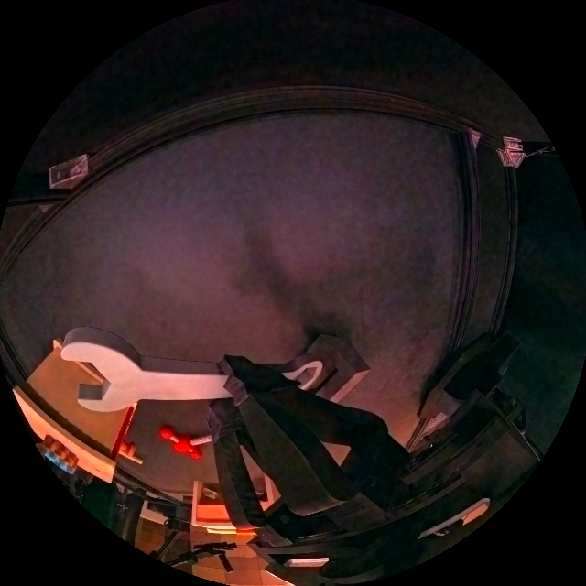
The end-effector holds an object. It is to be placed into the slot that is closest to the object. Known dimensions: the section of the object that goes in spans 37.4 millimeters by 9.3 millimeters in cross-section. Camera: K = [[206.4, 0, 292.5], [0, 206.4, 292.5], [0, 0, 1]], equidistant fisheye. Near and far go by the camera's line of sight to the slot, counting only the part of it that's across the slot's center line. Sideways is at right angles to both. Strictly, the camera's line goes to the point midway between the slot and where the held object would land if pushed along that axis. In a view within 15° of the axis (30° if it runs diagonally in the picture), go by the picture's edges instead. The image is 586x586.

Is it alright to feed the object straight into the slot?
No. Tilt the object's back end 3° toward the camera, pivoting on its leading end. Roll it 4° clockwise, as seen from its back end. Shift the object 0.0076 m down in the image. Then slide it straight in.
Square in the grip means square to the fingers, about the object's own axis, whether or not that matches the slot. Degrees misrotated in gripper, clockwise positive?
-3°
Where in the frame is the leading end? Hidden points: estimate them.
(313,373)
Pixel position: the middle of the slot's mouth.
(319,381)
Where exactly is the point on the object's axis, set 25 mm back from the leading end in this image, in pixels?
(294,375)
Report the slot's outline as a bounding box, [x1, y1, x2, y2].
[302, 361, 338, 400]
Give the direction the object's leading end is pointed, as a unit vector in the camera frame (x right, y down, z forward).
[0.64, 0.23, 0.73]
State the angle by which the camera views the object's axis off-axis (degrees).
35
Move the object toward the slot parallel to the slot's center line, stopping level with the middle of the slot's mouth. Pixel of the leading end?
(318,372)
